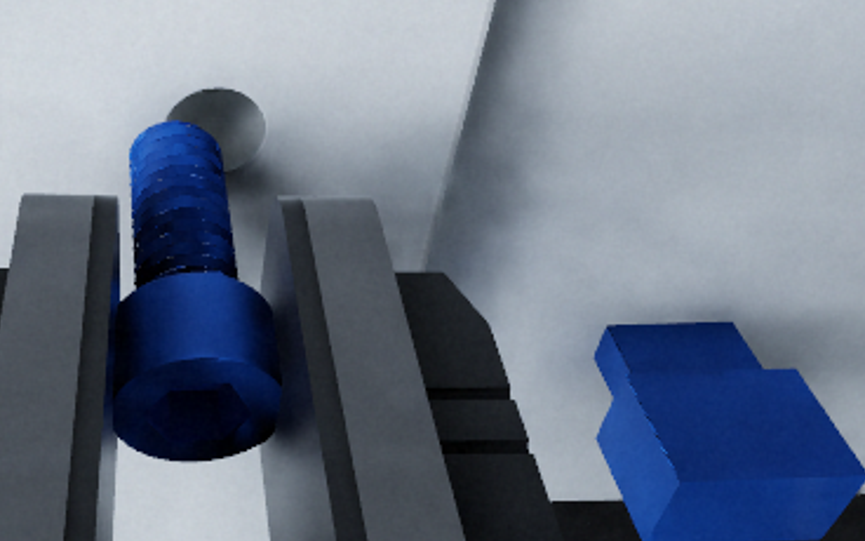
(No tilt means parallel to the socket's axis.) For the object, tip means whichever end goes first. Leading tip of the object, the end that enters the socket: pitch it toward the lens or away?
Away
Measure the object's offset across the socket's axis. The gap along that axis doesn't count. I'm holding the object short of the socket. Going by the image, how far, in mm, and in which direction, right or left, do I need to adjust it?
4 mm, right
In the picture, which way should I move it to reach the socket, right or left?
right
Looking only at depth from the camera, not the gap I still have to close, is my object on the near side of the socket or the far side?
It's on the far side.
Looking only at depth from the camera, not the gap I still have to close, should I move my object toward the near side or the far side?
Toward the near side.
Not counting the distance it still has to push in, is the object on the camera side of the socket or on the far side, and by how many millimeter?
On the far side, 1 mm.
